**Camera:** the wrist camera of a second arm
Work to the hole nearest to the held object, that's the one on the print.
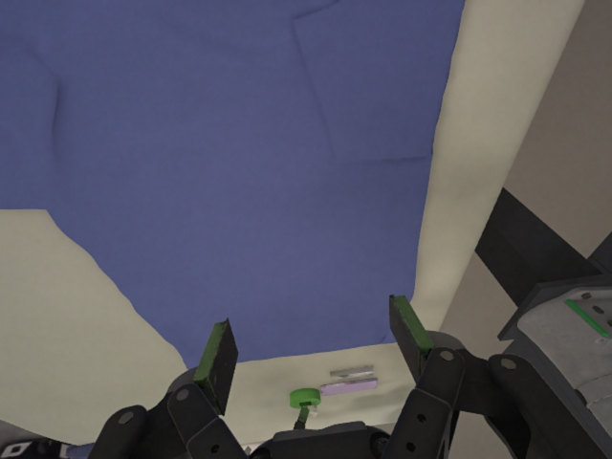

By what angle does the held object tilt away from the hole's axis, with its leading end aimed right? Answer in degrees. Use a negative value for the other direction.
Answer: -1
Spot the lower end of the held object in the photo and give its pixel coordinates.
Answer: [310, 407]
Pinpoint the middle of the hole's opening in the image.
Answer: [305, 403]
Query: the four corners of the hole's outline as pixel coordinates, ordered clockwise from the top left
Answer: [299, 402], [310, 401], [311, 405], [300, 406]
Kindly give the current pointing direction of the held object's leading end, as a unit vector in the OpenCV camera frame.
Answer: [-0.11, -0.66, 0.74]
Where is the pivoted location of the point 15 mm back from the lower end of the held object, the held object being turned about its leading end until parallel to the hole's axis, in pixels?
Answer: [310, 413]
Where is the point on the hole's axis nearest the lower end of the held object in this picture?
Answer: [305, 407]
